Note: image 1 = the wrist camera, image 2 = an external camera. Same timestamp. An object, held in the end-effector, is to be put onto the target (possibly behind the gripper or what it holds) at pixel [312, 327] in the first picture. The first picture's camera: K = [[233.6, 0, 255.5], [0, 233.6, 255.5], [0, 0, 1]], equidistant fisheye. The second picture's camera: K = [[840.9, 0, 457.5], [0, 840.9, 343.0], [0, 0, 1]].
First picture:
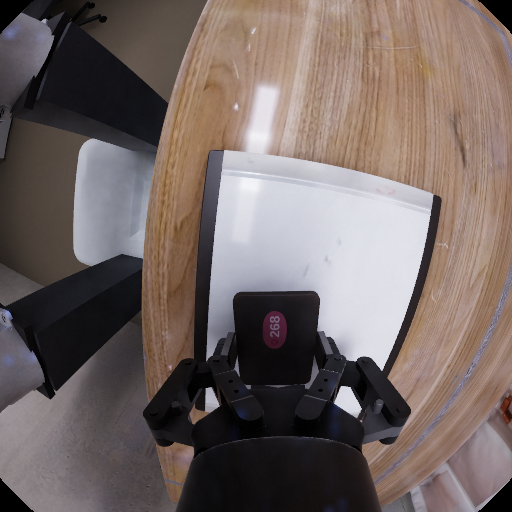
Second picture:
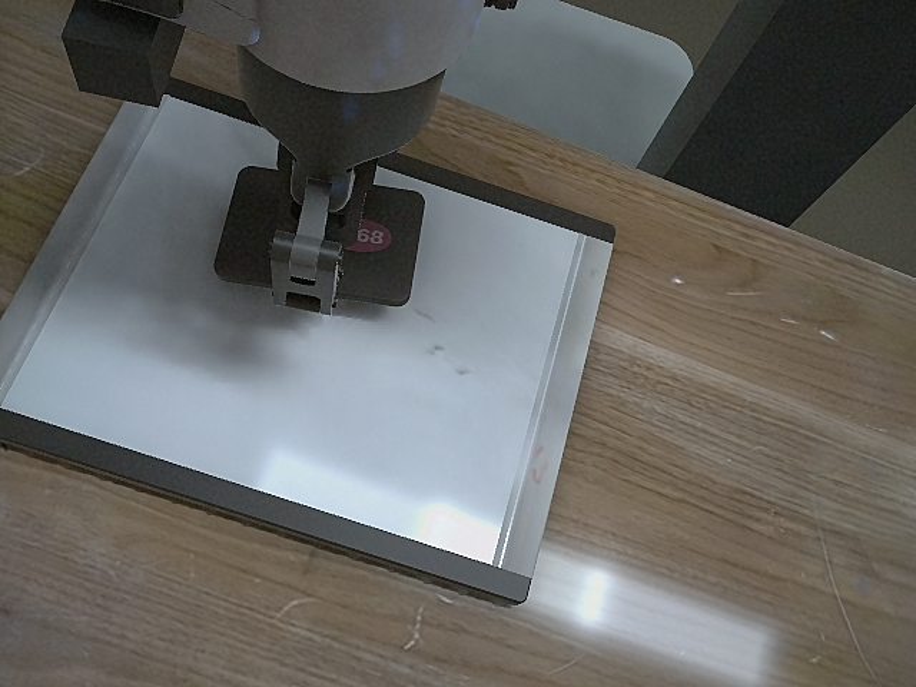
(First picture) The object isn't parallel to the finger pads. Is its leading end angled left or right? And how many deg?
Unclear from this view: somewhere between 9° left and 21° right. A closer look or another angle would help.

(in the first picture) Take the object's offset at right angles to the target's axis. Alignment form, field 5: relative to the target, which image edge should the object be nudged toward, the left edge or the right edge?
Right edge

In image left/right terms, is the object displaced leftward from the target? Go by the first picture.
Yes

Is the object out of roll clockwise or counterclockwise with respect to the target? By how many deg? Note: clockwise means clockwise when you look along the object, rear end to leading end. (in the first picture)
Counterclockwise, 9°

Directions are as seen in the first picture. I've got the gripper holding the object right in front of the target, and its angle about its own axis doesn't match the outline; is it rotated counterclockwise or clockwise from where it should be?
It's rotated 9° counterclockwise from where it should be.

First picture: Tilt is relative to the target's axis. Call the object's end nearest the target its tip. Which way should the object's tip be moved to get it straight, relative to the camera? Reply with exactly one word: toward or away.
away
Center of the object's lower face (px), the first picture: (276, 342)
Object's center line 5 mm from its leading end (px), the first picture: (276, 346)
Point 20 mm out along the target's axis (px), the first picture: (316, 339)
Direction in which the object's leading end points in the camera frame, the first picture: [0.05, -0.28, 0.96]
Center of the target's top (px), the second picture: (317, 312)
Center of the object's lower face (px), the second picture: (323, 238)
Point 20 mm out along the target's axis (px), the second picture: (317, 295)
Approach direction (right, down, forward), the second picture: [-0.15, 0.37, 0.92]
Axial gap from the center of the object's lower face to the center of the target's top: 16 mm
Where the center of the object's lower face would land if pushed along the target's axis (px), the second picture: (322, 253)
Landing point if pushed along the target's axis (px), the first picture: (275, 332)
